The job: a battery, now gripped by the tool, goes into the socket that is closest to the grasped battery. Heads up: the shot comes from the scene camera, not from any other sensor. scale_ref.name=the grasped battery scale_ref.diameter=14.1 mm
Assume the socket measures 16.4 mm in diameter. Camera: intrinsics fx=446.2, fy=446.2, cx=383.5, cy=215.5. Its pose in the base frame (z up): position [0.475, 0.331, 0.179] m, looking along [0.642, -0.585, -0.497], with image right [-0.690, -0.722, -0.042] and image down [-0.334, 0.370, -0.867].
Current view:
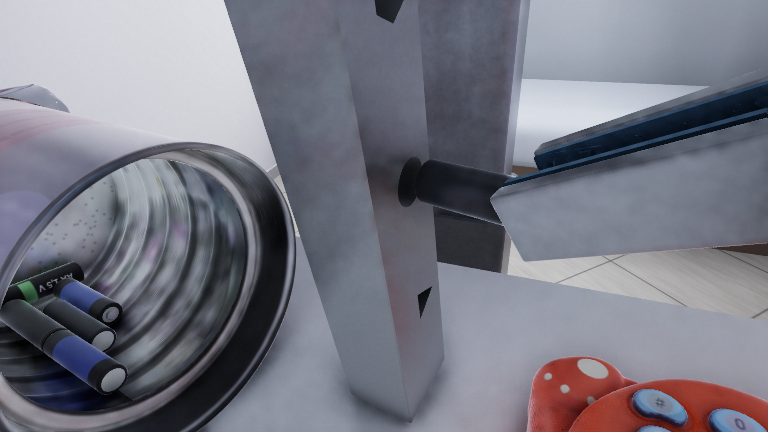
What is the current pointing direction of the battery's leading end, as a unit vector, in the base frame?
[0.99, 0.13, -0.04]
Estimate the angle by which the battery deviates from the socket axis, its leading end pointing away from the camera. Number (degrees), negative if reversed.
8
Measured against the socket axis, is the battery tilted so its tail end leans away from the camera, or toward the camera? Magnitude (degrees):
8° toward
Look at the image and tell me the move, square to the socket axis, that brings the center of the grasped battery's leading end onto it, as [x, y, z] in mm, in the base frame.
[-0.9, 3.3, 0.1]
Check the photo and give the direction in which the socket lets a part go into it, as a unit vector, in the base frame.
[0.96, 0.27, 0.00]
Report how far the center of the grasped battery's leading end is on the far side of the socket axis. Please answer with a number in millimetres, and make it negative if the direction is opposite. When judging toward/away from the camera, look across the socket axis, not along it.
3.0
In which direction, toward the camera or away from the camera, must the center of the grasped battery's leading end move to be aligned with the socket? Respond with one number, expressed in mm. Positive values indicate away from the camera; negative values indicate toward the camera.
-3.0
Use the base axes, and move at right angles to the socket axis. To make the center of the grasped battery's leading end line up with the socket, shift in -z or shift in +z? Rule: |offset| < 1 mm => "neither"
neither
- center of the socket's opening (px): [410, 182]
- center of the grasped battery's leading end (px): [423, 179]
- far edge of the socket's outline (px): [420, 184]
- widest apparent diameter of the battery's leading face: 42 px
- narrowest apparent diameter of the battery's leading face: 22 px
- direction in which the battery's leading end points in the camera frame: [-0.78, -0.25, 0.58]
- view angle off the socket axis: 65°
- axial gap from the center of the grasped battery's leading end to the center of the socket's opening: 2.9 mm
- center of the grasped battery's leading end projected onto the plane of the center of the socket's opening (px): [415, 178]
